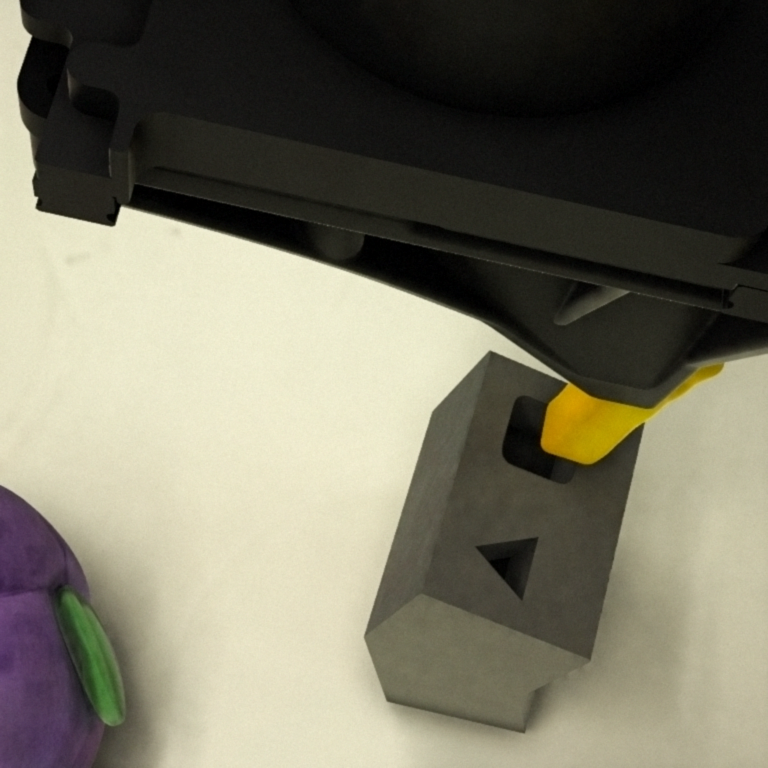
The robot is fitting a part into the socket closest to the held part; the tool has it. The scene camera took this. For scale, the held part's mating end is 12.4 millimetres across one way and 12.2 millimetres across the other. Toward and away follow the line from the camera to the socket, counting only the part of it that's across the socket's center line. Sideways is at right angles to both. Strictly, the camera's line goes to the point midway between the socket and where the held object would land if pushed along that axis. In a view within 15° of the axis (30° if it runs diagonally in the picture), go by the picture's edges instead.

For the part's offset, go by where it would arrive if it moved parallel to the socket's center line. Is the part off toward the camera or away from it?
away
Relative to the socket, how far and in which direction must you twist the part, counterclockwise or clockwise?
Twist it 5° clockwise.
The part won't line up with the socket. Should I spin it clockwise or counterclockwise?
Spin it 5° clockwise.
